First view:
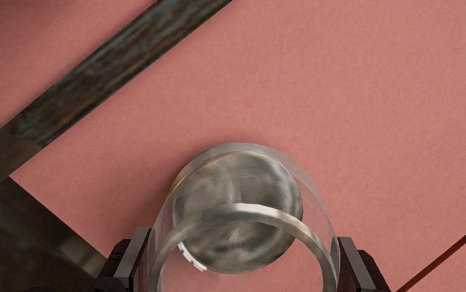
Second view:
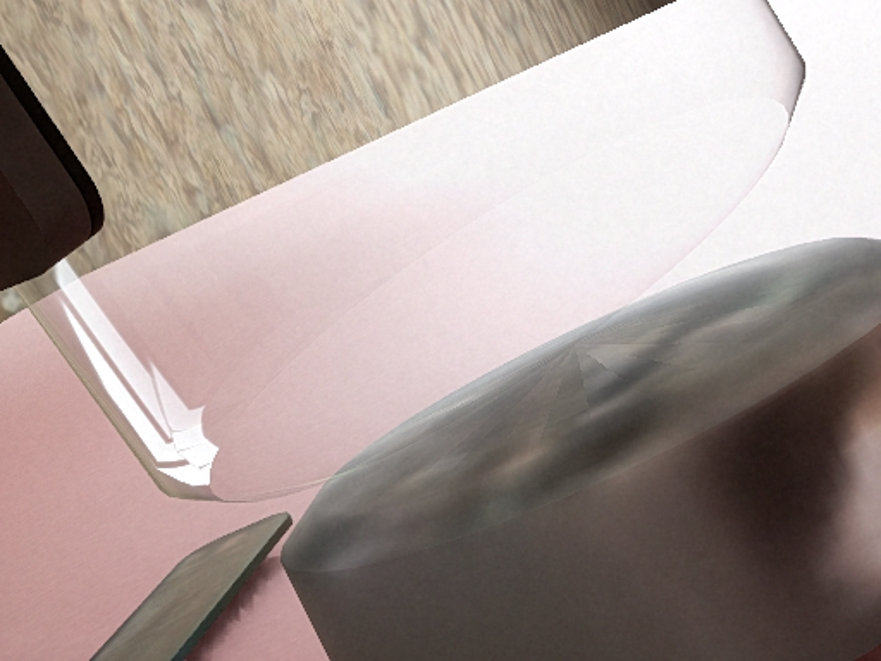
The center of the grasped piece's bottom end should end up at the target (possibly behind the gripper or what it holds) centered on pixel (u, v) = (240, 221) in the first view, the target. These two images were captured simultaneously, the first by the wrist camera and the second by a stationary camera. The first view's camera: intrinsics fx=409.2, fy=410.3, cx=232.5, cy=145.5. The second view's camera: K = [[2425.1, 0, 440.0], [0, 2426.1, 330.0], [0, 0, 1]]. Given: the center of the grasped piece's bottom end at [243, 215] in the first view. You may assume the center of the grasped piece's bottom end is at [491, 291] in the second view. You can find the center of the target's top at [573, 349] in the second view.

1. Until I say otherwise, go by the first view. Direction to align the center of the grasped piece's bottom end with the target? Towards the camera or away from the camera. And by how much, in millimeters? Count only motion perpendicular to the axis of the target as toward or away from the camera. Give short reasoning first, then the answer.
The first view: leading end at [243, 215], target at [240, 221]
The second view: leading end at [491, 291], target at [573, 349]
Let g be the gap along the axis, d the offset away from the first view's camera, and s the offset to the right in the first view
s ≈ 2.2 mm
In the first view it looks -2.3 mm out along the axis: 0.48 g + 0.88 d - 0.01 s = -2.3
In the second view it looks 8.7 mm out along the axis: 0.99 g - 0.08 d + 0.13 s = 8.7
Solving: g = 7.9 mm, d = -6.9 mm
=> 6.9 mm away

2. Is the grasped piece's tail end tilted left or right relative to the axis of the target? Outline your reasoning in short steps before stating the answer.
Leading end at [243, 215]
50 mm back along its center line: [242, 275]
If it were straight, that would be at [265, 274]
The difference has a component of 22.4 px left
At about 2.66 px/mm, that's 22.4 / 2.66 = 8.4 mm
Its tail end leans asin(8.4 / 50) = 10° that way, so its leading end points right
=> Left

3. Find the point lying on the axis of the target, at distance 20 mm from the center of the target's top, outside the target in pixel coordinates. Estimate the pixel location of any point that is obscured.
[247, 240]

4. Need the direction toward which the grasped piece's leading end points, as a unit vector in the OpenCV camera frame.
[0.03, -0.29, 0.96]

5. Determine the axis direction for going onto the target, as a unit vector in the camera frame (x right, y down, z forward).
[-0.14, -0.29, 0.95]

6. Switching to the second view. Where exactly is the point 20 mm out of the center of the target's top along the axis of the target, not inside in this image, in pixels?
[485, 165]

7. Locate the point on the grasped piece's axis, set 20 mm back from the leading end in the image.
[381, 125]

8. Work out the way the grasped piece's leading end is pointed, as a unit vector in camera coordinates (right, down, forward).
[0.55, 0.81, 0.23]

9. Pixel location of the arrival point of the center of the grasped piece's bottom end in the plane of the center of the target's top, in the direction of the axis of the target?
[526, 363]

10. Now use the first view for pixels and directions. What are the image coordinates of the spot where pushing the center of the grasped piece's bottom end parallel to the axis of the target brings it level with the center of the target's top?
[240, 208]
